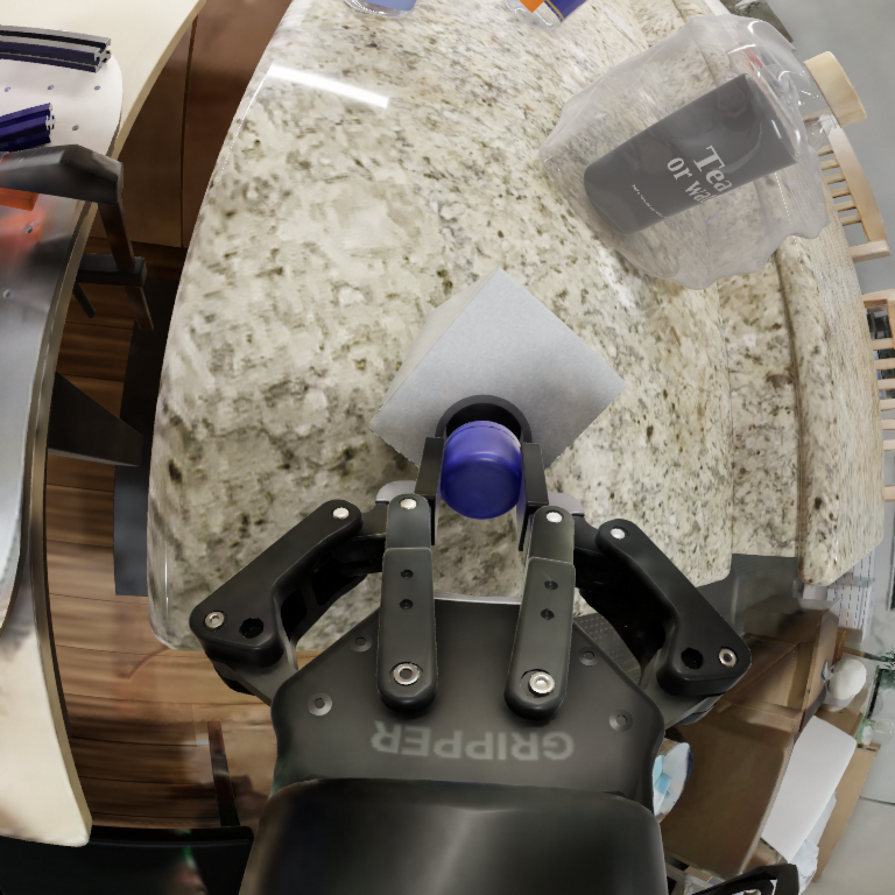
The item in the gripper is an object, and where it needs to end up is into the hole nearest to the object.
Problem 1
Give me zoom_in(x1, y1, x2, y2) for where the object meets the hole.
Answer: zoom_in(370, 390, 550, 570)
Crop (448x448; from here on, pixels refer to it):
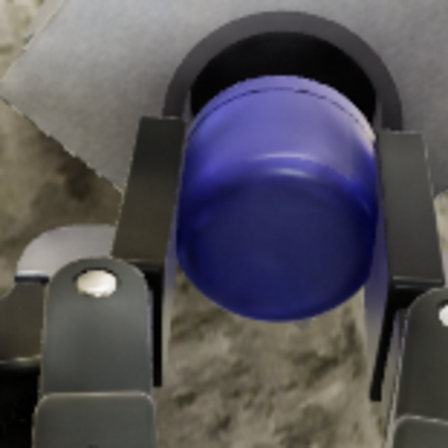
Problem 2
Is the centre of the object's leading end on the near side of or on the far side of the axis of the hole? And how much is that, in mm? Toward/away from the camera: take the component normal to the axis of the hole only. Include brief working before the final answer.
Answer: Leading end at (280, 161), hole at (282, 128)
Gap along the axis ≈ 5.9 mm
Pushed straight in, it lands at (280, 147)
Its miss has a component of 19.2 px to the far side
Scale that way ≈ 5.79 px/mm
Offset = 19.2 / 5.79 = 3.3 mm
=> Far side, 3.3 mm
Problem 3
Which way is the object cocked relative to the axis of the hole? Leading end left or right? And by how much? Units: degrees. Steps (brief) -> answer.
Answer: Leading end at (280, 161)
20 mm back along its center line: (277, 237)
If it were straight, that would be at (278, 216)
The difference has a component of 0.4 px left
At about 7.05 px/mm, that's 0.4 / 7.05 = 0.1 mm
Its back end leans asin(0.1 / 20) = 0° that way
=> 0°
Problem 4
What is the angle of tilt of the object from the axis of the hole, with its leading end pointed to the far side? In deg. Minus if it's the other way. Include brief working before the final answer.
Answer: If it were straight, the object would be seen about 23° from end-on
It's seen about 32° from end-on
Its back end leans 32 - 23 = 9° to the far side, so its leading end points to the near side
=> -9
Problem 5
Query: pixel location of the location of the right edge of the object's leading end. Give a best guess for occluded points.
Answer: (377, 164)
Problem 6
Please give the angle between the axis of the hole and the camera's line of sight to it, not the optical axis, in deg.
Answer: 21°
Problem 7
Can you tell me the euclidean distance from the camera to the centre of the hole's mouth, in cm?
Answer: 18.2 cm
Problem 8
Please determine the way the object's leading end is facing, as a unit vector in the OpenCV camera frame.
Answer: [0.08, -0.52, 0.85]
